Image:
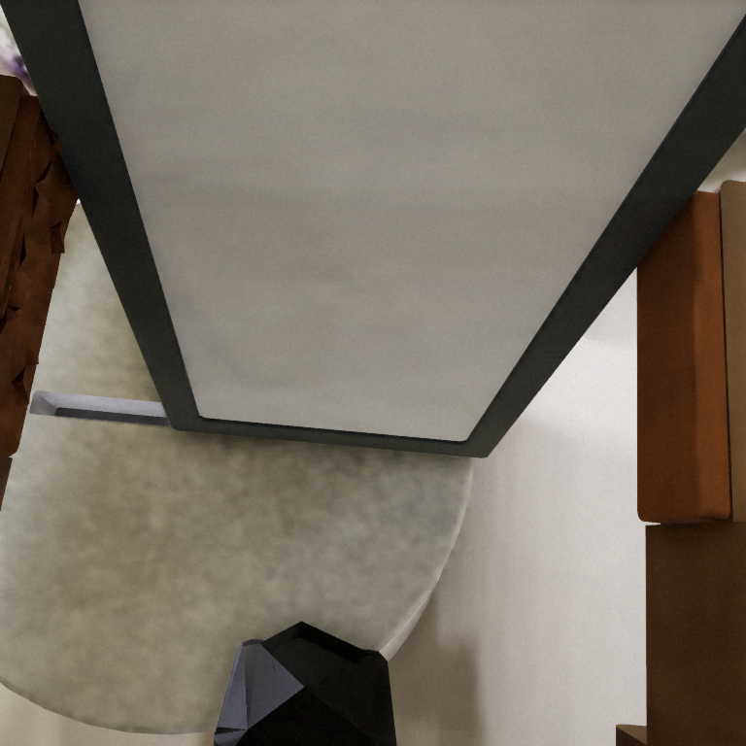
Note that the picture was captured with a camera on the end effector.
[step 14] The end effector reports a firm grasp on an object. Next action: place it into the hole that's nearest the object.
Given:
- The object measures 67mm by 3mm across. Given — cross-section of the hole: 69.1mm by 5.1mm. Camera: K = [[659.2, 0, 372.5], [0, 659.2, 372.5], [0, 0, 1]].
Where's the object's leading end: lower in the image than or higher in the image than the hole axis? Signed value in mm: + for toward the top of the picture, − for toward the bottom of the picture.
-4.2

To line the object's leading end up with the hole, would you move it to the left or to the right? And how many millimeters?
Left, 28.4 mm

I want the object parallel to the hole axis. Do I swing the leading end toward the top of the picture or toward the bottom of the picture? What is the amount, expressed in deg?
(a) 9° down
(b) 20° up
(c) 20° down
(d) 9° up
d

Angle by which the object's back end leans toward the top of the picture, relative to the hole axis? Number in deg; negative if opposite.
9
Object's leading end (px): (332, 438)
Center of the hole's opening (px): (199, 417)
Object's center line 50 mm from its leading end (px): (354, 313)
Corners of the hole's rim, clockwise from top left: (34, 390), (361, 421), (359, 444), (28, 413)
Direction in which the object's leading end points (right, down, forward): [-0.12, 0.46, 0.88]
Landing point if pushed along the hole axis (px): (332, 440)
